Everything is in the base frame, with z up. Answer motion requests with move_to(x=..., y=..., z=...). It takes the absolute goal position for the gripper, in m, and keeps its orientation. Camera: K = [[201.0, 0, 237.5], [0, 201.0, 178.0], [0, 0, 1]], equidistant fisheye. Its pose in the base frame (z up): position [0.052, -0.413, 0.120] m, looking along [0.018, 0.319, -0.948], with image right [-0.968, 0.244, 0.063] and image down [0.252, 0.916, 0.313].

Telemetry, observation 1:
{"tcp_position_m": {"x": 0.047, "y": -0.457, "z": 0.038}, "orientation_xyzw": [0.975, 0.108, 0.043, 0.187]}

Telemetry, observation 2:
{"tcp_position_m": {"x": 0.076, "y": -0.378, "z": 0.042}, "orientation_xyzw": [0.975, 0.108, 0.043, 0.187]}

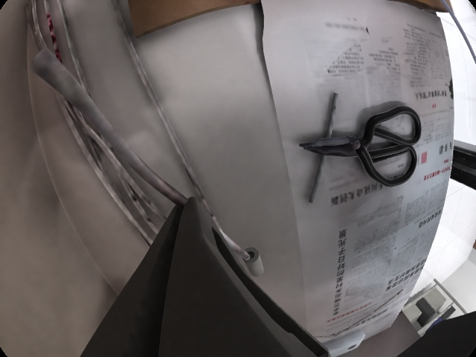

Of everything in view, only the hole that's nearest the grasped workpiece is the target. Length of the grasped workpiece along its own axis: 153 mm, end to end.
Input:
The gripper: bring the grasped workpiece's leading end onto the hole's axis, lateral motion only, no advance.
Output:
move_to(x=0.073, y=-0.379, z=0.040)
